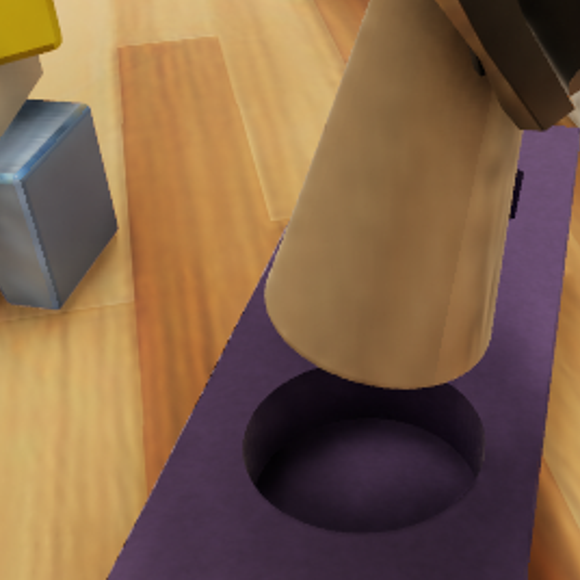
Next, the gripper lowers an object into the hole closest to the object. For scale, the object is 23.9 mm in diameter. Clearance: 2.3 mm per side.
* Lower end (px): [377, 313]
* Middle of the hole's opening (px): [363, 438]
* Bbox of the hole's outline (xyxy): [242, 360, 485, 532]
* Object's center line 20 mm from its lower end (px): [423, 139]
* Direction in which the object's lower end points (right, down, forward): [-0.18, 0.70, 0.70]
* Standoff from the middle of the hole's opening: 18.1 mm
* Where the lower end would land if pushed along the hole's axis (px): [379, 436]
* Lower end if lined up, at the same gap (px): [359, 315]
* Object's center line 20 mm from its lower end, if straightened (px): [374, 134]
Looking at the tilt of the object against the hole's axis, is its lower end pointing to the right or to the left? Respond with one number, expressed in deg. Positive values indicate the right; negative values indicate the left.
-12
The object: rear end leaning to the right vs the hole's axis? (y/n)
Yes
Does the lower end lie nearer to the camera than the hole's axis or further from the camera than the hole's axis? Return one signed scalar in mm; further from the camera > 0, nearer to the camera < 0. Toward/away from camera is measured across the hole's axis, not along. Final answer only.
+0.4
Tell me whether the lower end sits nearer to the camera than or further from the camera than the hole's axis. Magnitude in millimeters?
Further, 0.4 mm
